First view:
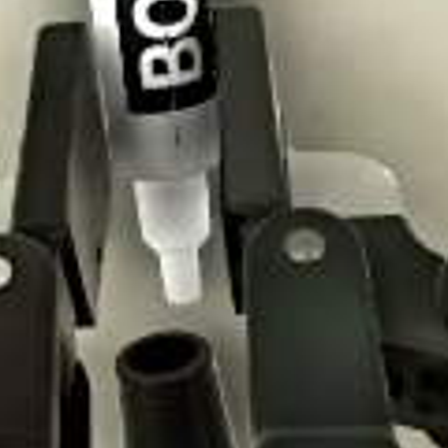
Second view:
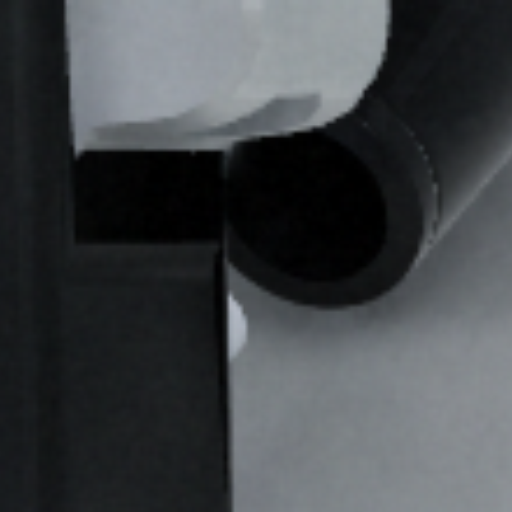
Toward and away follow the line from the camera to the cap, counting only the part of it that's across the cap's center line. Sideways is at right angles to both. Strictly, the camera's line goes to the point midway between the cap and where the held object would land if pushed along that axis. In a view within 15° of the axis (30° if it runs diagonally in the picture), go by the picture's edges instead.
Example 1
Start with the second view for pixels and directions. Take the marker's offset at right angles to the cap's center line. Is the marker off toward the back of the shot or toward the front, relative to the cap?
Toward the back
